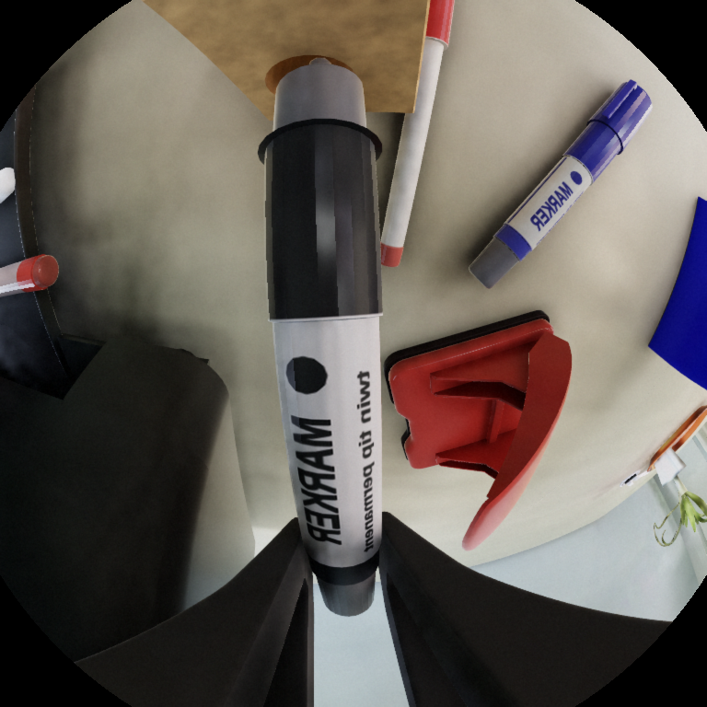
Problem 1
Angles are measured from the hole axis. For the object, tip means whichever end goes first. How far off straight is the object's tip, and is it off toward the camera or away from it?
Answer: 8°, away from the camera
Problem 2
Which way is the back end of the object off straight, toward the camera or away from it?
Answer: Toward the camera, by 8°.
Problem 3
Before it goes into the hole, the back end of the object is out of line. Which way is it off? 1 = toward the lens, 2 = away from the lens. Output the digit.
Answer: 1
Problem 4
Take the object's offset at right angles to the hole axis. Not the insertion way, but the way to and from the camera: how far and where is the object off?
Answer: 11.4 mm too close to the camera
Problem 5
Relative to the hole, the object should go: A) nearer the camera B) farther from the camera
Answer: B
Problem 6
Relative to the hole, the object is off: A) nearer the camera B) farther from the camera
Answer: A
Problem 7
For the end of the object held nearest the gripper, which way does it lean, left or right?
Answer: right
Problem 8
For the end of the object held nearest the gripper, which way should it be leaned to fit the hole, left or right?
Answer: left
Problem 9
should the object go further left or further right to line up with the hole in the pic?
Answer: further left
